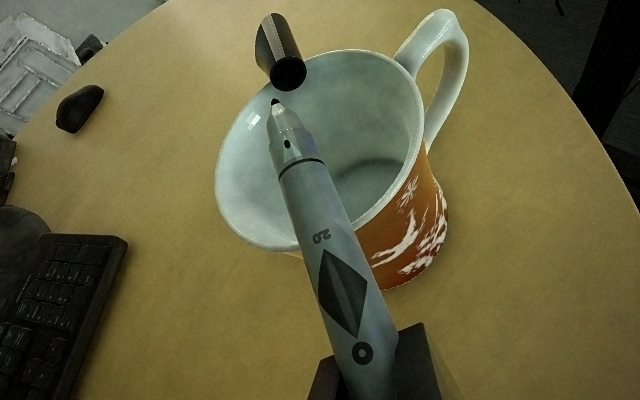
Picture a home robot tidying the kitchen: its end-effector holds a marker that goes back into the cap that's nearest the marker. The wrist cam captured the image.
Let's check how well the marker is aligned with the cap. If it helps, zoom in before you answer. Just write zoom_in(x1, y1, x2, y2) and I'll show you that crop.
zoom_in(200, 10, 380, 190)
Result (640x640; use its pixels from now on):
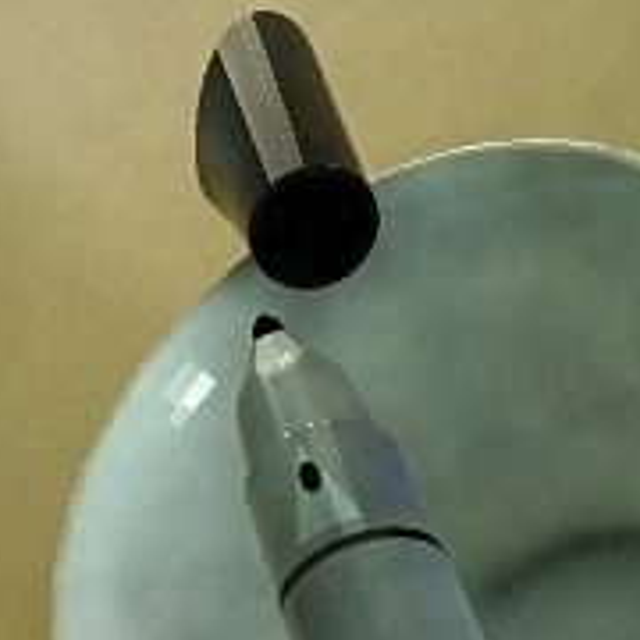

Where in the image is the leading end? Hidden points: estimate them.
[260, 310]

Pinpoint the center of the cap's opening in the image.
[315, 230]

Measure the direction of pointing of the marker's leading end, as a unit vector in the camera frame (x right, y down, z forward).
[-0.32, -0.82, 0.48]

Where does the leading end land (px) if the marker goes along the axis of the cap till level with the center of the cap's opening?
[222, 201]

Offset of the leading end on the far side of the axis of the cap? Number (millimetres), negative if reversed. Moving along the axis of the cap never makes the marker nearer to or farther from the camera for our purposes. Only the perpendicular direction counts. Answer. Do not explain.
-7.6

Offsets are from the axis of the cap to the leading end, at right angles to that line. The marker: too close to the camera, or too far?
Too close

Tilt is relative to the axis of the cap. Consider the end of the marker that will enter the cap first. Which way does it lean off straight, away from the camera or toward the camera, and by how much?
Toward the camera, 4°

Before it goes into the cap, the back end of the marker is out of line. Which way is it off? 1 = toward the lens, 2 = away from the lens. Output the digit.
2

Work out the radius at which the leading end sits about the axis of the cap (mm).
11.7 mm
